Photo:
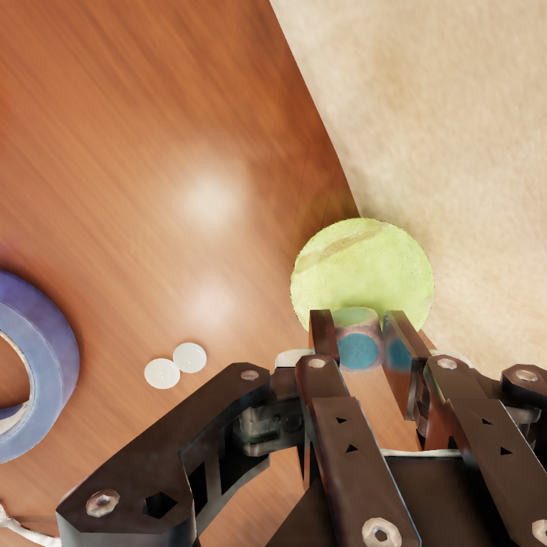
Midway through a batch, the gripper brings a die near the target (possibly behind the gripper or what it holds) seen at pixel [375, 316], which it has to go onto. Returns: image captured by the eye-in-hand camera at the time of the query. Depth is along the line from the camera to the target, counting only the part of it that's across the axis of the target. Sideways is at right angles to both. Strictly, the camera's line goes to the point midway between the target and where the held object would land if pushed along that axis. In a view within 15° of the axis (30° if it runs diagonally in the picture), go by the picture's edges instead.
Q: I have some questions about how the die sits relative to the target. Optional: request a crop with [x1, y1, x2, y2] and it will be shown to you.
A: [290, 270, 430, 410]
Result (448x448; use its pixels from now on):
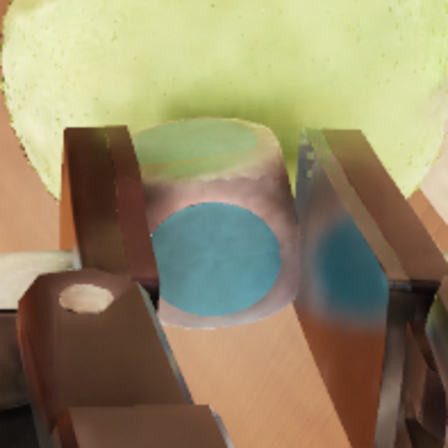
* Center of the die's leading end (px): [192, 184]
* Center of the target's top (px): [273, 148]
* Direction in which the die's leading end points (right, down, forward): [0.02, -0.25, 0.97]
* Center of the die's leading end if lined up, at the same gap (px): [275, 152]
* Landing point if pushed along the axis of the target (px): [191, 180]
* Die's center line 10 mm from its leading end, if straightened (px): [206, 224]

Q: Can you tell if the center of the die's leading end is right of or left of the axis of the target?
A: Left

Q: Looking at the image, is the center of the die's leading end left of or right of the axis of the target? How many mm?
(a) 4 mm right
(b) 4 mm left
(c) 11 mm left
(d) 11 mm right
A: c

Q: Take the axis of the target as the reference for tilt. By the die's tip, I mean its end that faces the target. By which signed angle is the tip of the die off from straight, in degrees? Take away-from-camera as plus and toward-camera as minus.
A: +6.4°

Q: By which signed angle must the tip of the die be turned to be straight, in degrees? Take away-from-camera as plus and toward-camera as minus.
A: -6.4°
